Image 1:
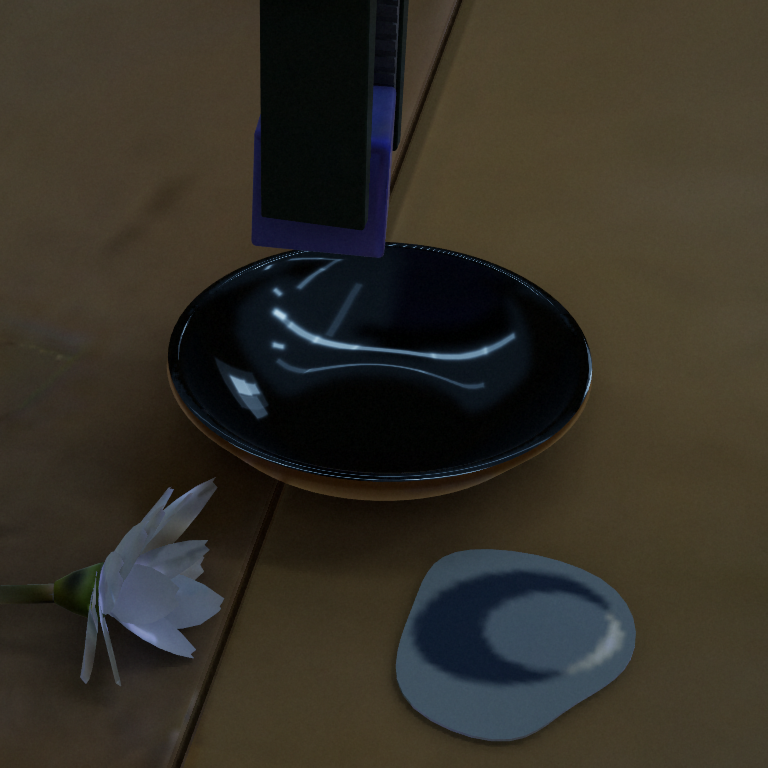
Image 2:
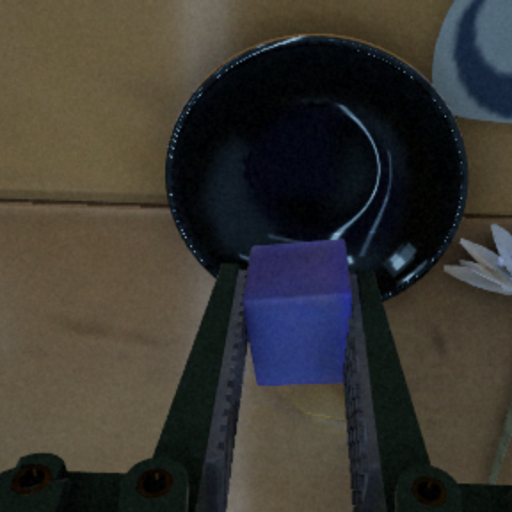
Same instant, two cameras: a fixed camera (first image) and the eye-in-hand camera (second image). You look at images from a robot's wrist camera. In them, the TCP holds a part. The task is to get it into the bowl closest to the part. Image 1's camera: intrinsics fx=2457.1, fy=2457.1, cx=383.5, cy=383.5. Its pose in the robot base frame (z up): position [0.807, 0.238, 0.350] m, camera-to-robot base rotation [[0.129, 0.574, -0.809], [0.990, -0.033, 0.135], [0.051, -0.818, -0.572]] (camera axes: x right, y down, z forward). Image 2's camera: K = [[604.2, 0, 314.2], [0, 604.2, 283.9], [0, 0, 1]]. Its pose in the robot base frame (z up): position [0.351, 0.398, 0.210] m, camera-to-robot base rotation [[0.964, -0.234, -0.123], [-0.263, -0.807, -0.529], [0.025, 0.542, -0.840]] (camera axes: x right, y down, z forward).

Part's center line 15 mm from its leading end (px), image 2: (300, 311)
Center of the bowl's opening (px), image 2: (318, 195)
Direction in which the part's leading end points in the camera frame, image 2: [-0.01, -0.54, 0.84]
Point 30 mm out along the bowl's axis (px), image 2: (321, 238)
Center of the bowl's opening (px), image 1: (380, 350)
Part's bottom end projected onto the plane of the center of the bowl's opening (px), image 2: (300, 237)
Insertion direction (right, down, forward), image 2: [-0.02, -0.54, 0.84]
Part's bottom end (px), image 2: (300, 282)
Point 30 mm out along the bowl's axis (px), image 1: (387, 242)
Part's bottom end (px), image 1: (323, 222)
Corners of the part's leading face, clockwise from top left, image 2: (250, 241), (345, 237), (346, 321), (259, 324)
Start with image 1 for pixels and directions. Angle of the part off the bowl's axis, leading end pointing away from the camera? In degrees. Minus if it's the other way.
-1
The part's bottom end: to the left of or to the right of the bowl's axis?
Left
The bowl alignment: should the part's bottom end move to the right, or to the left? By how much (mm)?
14.8 mm right
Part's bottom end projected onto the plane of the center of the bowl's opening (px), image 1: (319, 328)
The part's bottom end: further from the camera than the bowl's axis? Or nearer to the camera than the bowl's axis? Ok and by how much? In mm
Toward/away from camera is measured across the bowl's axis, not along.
8.0 mm further
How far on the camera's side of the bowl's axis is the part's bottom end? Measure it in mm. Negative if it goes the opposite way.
-8.0
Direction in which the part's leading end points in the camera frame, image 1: [-0.05, 0.82, 0.56]
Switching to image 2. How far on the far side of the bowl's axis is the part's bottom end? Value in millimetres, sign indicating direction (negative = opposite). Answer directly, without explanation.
15.4
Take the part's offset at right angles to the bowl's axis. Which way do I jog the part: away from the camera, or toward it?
toward
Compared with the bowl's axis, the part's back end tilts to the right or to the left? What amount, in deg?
1° left
